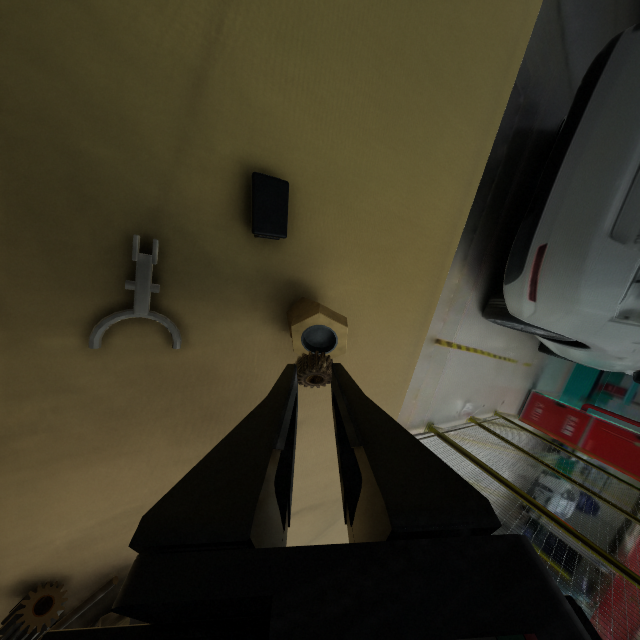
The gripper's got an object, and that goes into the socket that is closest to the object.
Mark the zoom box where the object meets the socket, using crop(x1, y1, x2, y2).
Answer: crop(260, 280, 370, 390)
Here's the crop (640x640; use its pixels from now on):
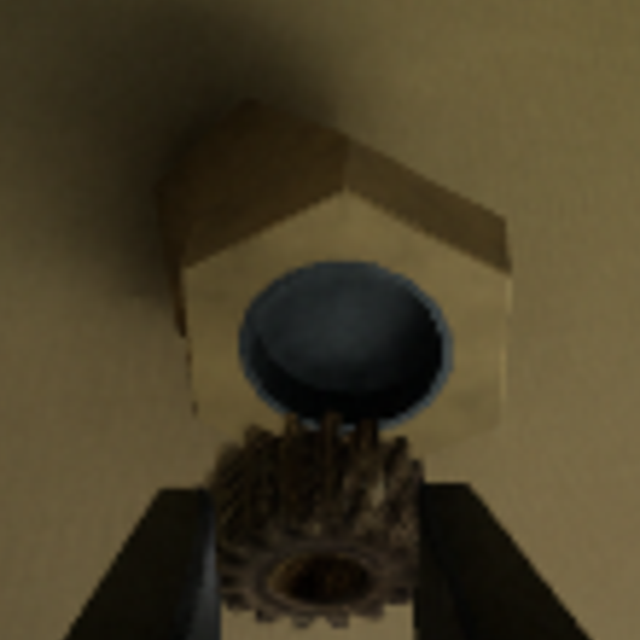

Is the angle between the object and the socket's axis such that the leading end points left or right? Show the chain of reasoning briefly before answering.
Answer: Leading end at (314, 477)
10 mm back along its center line: (317, 570)
If it were straight, that would be at (306, 552)
The difference has a component of 12.2 px right
At about 11.09 px/mm, that's 12.2 / 11.09 = 1.1 mm
Its rear end leans asin(1.1 / 10) = 6° that way, so its leading end points left
Answer: left

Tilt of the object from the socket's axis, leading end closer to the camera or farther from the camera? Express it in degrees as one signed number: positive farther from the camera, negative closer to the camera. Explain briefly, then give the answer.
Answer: Leading end at (314, 477)
10 mm back along its center line: (317, 570)
If it were straight, that would be at (306, 552)
The difference has a component of 19.5 px farther from the camera
At about 8.03 px/mm, that's 19.5 / 8.03 = 2.4 mm
Its rear end leans asin(2.4 / 10) = 14° that way, so its leading end points closer to the camera
Answer: -14

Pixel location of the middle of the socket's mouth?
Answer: (345, 351)

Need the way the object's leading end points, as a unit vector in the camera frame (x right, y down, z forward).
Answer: [-0.04, -0.71, 0.70]

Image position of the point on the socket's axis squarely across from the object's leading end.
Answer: (333, 481)

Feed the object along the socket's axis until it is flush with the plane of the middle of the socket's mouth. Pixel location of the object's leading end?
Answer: (329, 347)
